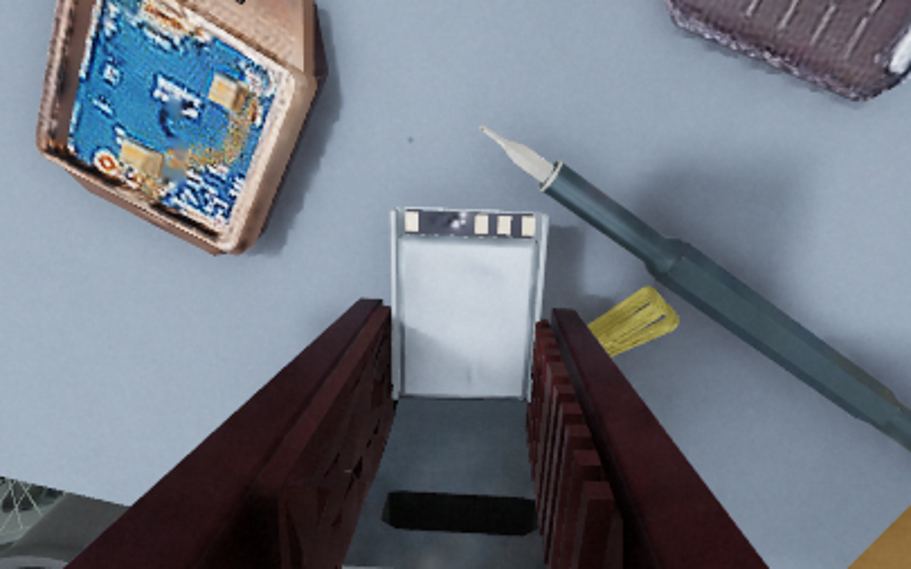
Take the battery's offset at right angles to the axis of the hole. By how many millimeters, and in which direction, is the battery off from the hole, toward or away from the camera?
4.8 mm away from the camera

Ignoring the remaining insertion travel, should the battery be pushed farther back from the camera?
No.

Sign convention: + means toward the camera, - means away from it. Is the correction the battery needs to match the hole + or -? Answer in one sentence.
The correction is +.

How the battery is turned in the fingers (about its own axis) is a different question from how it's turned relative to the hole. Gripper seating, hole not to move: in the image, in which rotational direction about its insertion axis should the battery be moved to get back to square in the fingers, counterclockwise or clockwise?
Clockwise

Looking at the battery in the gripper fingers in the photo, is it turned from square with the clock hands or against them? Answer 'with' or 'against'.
against

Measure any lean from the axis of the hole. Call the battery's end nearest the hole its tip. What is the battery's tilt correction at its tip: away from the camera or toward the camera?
The tip needs 9° away from the camera.

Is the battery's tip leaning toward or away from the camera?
It's leaning toward the camera.

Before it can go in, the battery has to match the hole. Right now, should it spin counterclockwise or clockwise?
clockwise
